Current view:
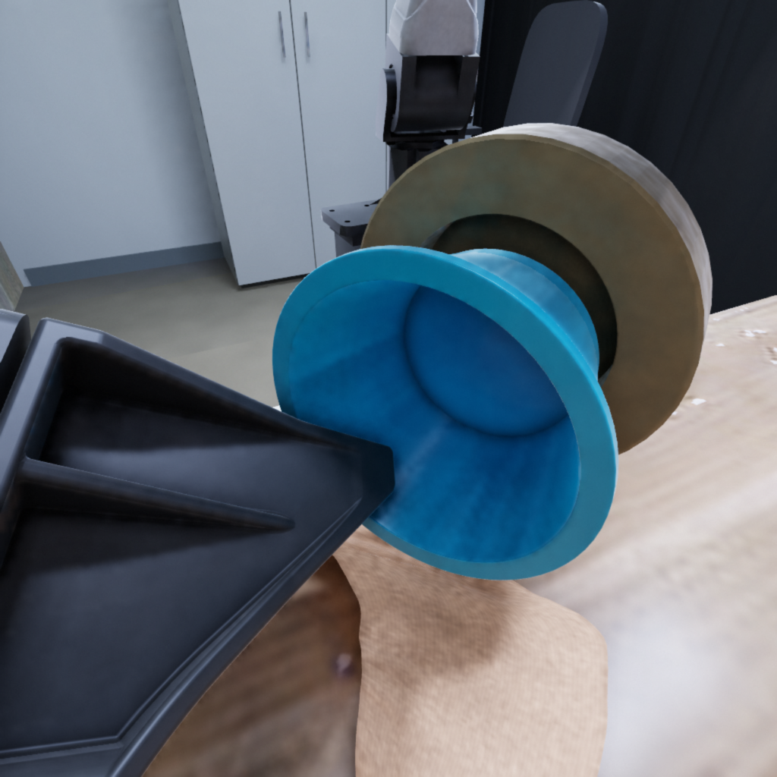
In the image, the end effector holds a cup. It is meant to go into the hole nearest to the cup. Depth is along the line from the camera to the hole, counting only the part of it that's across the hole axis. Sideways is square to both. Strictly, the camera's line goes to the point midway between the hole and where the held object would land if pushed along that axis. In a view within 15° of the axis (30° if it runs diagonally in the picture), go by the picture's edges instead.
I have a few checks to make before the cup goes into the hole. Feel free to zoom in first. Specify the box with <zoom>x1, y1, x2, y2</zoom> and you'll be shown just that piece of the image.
<zoom>270, 170, 690, 590</zoom>
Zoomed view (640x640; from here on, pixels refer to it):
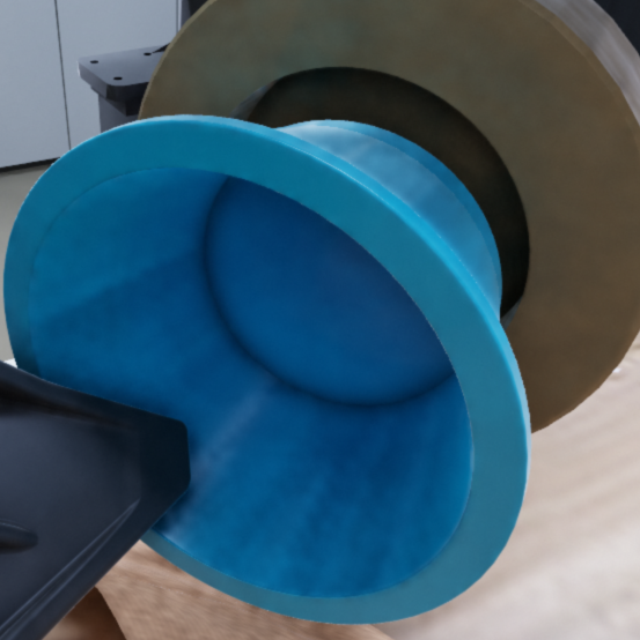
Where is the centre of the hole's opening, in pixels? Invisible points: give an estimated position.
(341, 245)
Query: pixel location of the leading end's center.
(334, 276)
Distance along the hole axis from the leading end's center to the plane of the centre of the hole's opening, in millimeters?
4.5 mm
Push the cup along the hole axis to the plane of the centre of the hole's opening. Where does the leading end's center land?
(345, 264)
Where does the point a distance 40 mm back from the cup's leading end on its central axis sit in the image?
(222, 398)
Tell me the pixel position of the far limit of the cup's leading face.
(255, 358)
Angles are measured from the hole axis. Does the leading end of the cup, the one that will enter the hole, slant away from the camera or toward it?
away
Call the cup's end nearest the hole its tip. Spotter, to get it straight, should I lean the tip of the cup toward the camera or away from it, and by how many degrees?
Toward the camera, 3°
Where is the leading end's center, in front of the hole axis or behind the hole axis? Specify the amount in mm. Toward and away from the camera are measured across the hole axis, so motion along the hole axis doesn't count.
Behind, 2.5 mm
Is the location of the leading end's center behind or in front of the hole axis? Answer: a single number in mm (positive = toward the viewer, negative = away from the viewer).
-2.5
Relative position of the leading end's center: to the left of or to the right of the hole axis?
Right
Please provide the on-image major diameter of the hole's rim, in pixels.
350 px
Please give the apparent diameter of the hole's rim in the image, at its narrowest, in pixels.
301 px
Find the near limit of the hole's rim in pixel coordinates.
(462, 113)
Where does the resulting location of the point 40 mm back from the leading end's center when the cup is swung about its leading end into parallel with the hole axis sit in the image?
(215, 406)
